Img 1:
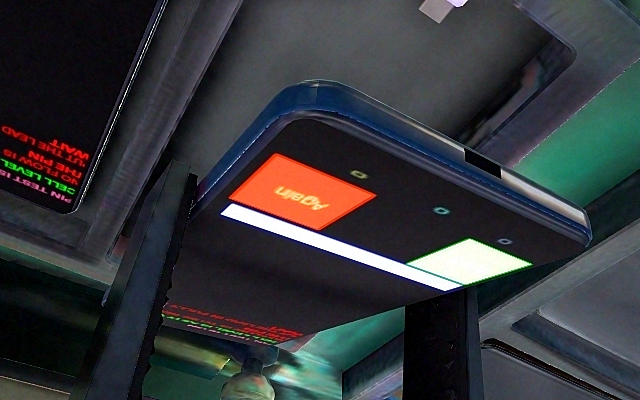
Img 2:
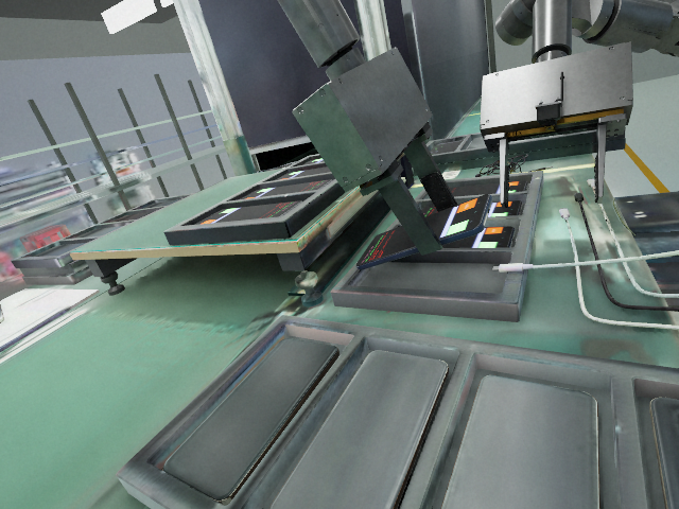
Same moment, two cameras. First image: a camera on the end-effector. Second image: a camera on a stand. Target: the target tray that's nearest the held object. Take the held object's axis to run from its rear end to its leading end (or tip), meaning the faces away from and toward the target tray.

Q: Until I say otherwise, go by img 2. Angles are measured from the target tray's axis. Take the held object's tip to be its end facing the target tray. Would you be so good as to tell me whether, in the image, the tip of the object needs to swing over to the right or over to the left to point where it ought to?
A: It needs to swing 20° over to the left.

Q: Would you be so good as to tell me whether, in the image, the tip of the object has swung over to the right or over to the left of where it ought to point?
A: It has swung 20° over to the right.

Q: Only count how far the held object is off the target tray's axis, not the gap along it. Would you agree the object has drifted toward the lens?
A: No
